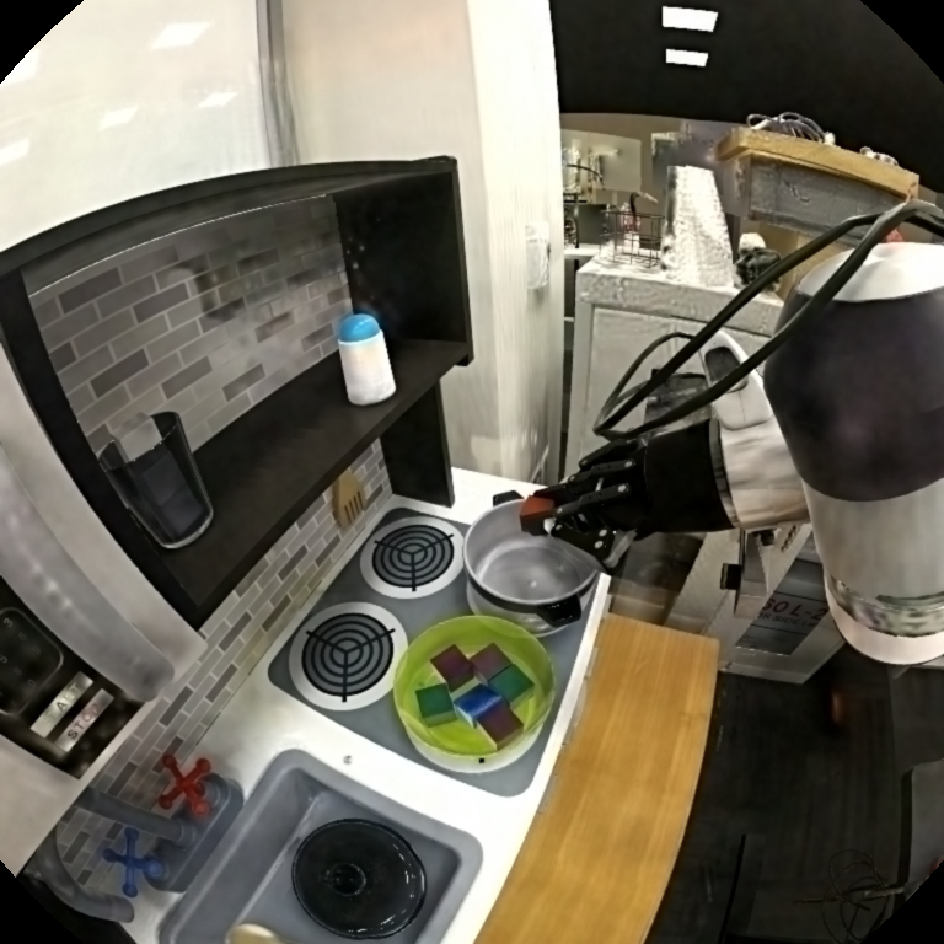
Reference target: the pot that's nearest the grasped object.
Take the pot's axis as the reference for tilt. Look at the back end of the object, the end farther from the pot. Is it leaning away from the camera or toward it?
Toward it
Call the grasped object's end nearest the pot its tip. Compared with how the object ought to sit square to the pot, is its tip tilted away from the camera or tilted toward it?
Away from the camera
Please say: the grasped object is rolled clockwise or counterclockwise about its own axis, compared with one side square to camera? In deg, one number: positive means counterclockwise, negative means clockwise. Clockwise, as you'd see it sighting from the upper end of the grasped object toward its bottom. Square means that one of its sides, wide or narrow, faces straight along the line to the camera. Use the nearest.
-24.4
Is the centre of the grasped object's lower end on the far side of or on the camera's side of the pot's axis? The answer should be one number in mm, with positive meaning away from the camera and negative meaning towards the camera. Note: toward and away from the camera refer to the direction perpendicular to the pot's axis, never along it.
23
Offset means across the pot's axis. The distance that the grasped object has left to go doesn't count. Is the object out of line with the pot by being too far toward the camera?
No
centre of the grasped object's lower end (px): (538, 524)
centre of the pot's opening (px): (532, 544)
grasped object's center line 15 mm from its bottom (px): (537, 514)
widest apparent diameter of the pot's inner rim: 133 px
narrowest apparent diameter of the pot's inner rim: 100 px
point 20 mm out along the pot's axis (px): (533, 529)
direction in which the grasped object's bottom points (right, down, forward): [0.19, 0.69, 0.70]
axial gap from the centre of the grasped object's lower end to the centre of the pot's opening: 3 mm
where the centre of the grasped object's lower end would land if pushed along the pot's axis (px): (538, 526)
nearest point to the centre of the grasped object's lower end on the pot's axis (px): (532, 542)
